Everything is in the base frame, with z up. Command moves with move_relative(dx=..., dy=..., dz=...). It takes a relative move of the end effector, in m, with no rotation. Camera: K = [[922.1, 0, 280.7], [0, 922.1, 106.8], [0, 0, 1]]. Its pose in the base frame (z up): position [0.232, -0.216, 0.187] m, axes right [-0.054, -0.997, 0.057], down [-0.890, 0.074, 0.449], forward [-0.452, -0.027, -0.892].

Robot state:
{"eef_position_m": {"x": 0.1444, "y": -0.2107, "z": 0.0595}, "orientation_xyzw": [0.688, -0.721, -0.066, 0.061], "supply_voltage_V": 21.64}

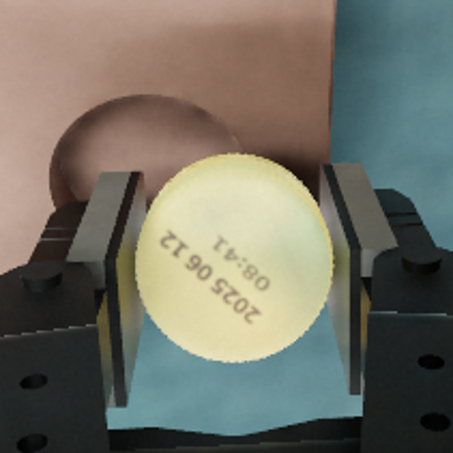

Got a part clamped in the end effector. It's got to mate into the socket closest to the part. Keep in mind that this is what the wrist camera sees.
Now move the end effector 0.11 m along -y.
move_relative(dx=0.0000, dy=-0.1100, dz=0.0000)
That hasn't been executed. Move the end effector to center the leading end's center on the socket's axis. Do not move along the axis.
move_relative(dx=0.0072, dy=0.0139, dz=0.0000)
